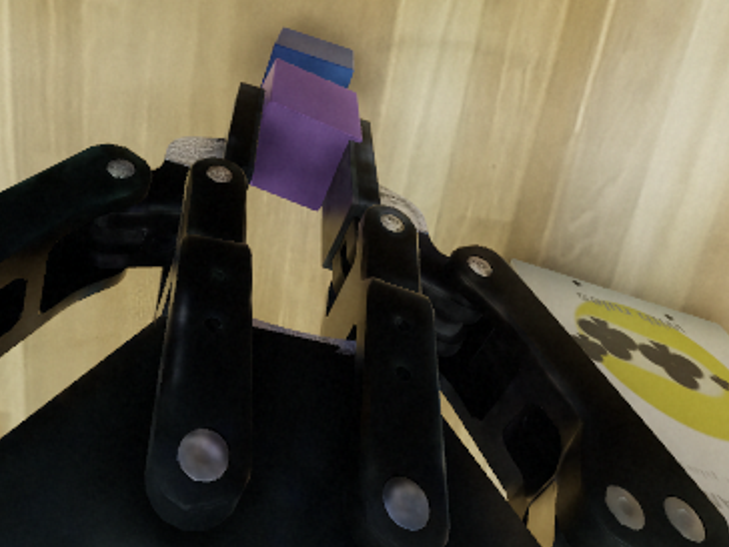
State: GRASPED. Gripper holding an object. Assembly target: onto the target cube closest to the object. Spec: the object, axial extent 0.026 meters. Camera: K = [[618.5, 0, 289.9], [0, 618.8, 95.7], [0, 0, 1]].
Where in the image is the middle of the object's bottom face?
(298, 110)
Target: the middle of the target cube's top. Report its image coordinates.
(301, 94)
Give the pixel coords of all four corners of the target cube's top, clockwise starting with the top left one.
(274, 42), (355, 70), (327, 144), (249, 118)
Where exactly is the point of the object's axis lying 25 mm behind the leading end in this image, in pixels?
(295, 158)
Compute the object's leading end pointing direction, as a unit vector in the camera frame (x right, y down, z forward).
[0.04, -0.48, 0.88]
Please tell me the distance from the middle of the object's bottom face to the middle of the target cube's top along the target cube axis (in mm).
12 mm
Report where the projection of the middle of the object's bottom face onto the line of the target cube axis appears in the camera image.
(298, 107)
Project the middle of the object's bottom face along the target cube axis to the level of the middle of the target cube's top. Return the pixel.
(301, 97)
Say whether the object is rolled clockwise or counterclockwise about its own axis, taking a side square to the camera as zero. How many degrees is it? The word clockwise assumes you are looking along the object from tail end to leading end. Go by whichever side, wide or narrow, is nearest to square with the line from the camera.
Clockwise, 23°
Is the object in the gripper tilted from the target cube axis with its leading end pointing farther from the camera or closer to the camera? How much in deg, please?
Closer, 9°
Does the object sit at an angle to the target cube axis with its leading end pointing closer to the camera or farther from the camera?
Closer
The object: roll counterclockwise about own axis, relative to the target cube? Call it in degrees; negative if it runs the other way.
-8
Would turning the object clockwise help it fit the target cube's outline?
No.
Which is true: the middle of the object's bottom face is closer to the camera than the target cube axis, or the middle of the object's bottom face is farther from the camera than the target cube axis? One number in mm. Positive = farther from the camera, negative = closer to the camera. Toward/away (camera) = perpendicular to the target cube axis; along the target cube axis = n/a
1
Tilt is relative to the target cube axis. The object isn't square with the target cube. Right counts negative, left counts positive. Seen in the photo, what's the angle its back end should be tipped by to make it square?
5°
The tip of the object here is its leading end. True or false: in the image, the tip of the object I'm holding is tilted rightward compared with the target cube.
False
